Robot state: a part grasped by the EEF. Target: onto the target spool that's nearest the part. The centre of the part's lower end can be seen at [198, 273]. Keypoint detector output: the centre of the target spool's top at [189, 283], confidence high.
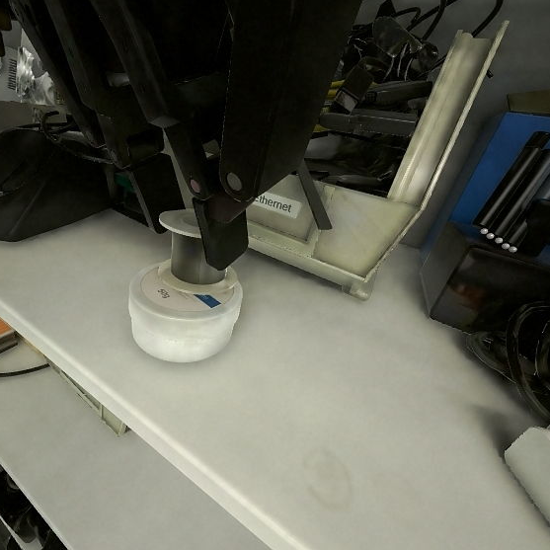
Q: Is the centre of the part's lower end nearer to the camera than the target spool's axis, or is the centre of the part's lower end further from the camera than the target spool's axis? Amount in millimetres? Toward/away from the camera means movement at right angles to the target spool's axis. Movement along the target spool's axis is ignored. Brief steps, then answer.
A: Leading end at [198, 273], target spool at [189, 283]
Gap along the axis ≈ 1.3 mm
Pushed straight on, it lands at [198, 275]
Its miss has a component of 8.6 px further from the camera
Scale that way ≈ 0.97 px/mm
Offset = 8.6 / 0.97 = 8.9 mm
=> Further, 8.9 mm
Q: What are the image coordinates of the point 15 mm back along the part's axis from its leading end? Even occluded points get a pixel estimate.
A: [201, 250]
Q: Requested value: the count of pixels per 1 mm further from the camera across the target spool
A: 1.0
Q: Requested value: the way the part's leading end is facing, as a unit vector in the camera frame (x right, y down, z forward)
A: [-0.17, 0.90, 0.40]
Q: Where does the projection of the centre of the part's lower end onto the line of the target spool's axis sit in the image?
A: [189, 281]
